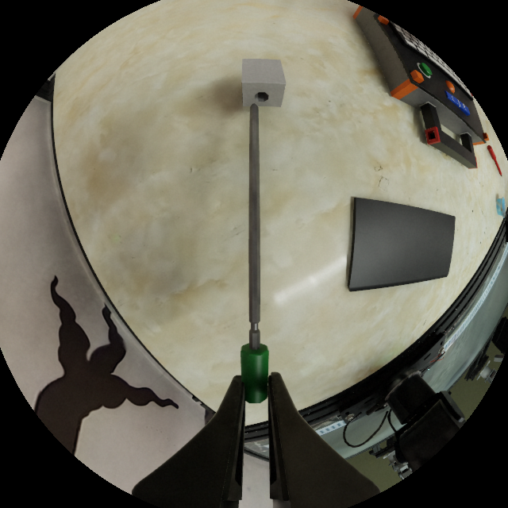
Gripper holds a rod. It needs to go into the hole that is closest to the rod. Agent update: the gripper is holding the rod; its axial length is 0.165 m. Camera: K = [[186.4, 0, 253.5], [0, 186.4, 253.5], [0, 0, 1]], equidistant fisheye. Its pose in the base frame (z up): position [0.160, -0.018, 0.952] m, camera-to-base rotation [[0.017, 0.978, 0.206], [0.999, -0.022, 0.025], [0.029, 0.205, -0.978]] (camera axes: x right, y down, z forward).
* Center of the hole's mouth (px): [261, 97]
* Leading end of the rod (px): [254, 104]
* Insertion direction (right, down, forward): [-0.02, -1.00, 0.03]
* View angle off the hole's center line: 40°
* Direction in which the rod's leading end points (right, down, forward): [0.00, -1.00, 0.05]
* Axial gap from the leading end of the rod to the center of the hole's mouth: 5.7 mm
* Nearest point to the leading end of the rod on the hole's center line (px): [262, 102]
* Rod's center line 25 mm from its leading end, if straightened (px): [255, 133]
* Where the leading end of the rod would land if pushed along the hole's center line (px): [253, 98]
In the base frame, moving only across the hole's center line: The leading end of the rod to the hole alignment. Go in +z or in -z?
+z
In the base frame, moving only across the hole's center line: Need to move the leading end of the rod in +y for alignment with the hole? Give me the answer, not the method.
Yes
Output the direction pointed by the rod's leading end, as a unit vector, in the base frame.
[-0.97, 0.02, -0.25]
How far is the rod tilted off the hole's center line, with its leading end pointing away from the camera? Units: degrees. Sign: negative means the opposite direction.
1
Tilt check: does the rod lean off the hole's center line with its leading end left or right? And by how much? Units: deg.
1° right
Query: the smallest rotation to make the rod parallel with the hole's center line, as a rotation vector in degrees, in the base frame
[0, 1, 1]
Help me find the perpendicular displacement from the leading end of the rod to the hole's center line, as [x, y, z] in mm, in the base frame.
[-0.4, 4.7, 1.6]
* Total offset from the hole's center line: 5.0 mm
